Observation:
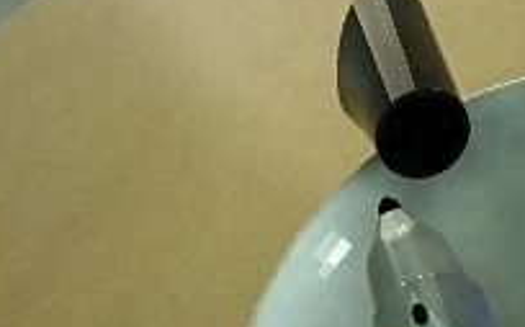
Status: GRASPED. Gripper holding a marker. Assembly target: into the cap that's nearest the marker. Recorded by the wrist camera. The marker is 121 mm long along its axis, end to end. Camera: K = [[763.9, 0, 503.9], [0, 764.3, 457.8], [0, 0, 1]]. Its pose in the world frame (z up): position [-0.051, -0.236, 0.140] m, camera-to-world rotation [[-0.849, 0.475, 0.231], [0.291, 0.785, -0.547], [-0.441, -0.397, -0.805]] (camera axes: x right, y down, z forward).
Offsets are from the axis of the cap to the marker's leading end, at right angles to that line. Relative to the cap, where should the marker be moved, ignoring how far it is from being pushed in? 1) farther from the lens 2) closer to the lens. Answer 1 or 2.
1

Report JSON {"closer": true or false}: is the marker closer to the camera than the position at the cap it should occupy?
{"closer": true}

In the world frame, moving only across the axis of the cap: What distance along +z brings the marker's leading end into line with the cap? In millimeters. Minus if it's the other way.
-10

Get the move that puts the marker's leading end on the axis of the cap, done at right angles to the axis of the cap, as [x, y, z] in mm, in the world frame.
[-6.6, -0.1, -9.6]

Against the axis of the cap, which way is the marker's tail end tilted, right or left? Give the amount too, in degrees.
right, 0.8 degrees

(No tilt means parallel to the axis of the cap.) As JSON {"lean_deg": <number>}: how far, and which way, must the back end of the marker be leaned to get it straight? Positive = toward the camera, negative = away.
{"lean_deg": 3.8}

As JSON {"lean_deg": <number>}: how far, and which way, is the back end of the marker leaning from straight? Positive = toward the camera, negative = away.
{"lean_deg": -3.8}

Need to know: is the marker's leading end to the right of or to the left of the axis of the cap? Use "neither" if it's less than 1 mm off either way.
left

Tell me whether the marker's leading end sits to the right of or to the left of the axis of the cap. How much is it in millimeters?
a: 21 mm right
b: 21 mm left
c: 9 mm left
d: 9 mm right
c

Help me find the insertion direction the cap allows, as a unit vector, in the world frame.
[0.00, -1.00, 0.01]
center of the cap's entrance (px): (423, 135)
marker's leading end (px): (383, 194)
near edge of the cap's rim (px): (410, 97)
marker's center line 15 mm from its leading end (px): (411, 267)
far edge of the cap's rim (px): (435, 170)
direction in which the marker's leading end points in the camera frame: [-0.32, -0.82, 0.48]
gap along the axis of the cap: 20 mm
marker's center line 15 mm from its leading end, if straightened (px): (408, 263)
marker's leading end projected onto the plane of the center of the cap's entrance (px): (356, 115)
